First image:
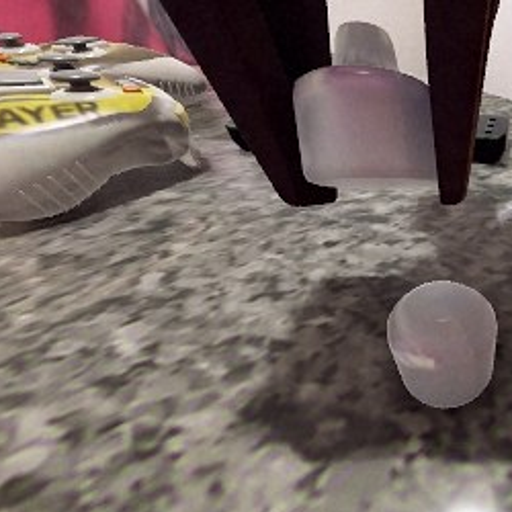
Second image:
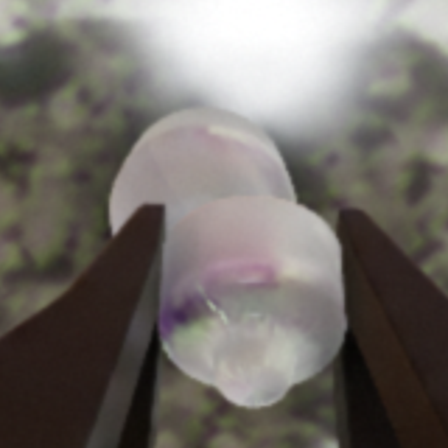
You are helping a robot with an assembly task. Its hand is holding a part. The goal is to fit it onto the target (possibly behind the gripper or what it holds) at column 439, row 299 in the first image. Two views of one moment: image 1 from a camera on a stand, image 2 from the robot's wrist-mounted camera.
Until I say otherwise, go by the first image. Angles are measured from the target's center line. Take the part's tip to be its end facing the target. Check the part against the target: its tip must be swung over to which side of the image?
Right
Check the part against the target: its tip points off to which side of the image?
Left
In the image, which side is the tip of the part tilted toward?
Left
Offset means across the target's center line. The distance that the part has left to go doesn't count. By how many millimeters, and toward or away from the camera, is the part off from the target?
4 mm toward the camera.
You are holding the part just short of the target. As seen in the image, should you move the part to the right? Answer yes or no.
Yes
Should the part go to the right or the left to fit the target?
It should go to the right.
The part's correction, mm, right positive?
8 mm
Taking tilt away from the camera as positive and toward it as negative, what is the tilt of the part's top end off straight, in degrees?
+27.3°
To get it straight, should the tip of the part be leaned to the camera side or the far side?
Lean it 27.3° to the far side.
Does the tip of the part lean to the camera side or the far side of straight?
It leans to the camera side, by 27.3°.
